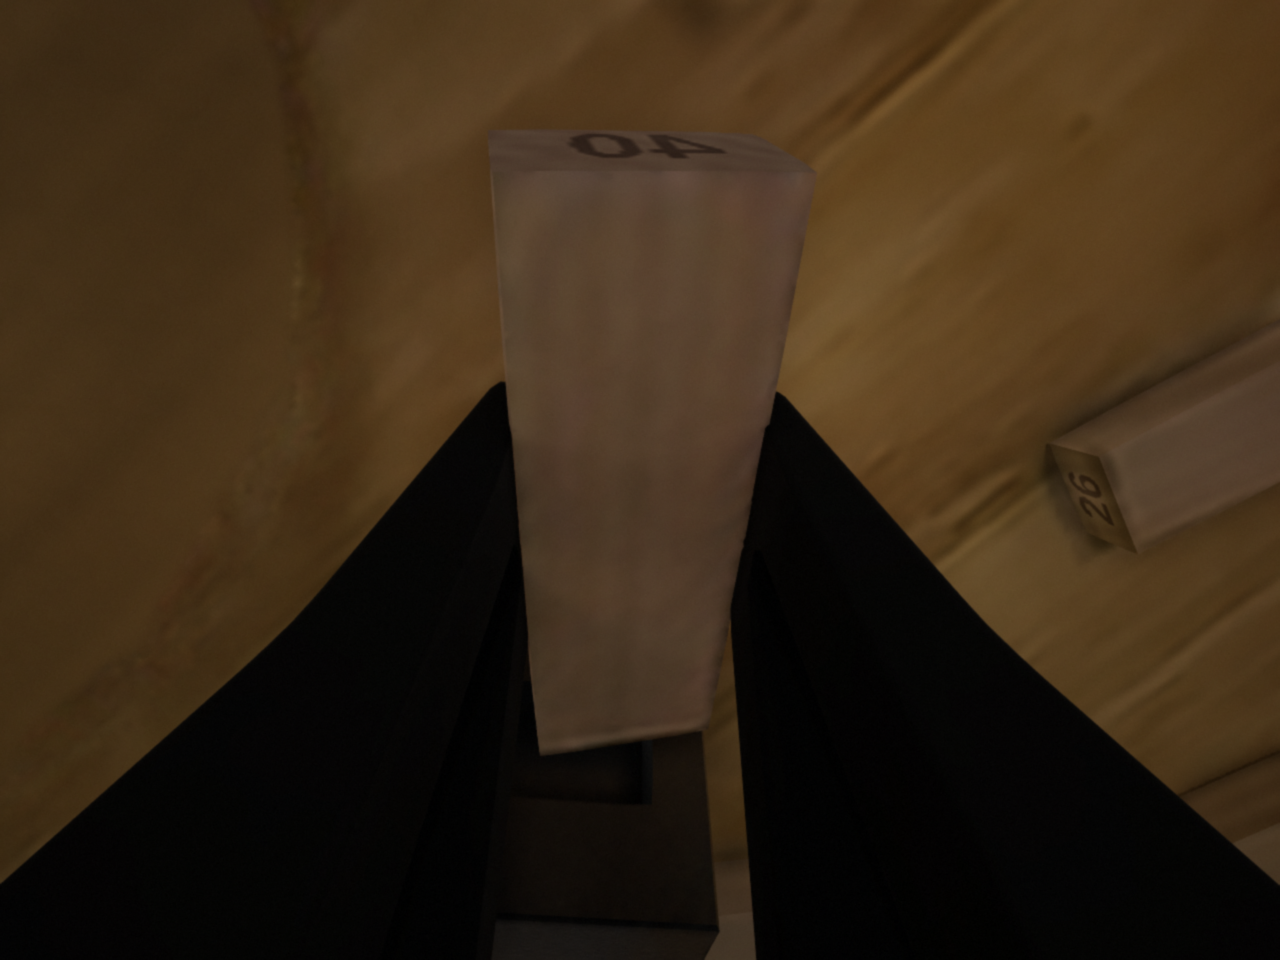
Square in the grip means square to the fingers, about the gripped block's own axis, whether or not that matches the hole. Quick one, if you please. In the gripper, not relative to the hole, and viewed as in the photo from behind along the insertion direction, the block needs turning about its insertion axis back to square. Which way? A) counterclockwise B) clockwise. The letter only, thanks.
B
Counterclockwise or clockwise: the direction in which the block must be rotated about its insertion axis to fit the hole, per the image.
clockwise
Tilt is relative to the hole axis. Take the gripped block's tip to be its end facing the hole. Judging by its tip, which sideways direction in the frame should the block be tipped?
Left
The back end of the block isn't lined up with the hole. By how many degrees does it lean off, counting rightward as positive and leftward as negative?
-5°
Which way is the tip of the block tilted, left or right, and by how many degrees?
Right, 5 degrees
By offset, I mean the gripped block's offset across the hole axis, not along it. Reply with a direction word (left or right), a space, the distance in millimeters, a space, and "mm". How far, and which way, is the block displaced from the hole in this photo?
right 6.4 mm
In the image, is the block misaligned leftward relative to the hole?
No
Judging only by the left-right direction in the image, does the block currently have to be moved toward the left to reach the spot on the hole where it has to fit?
Yes
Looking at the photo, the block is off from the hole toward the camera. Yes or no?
Yes
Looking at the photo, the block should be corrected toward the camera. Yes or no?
No
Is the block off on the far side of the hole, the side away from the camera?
No
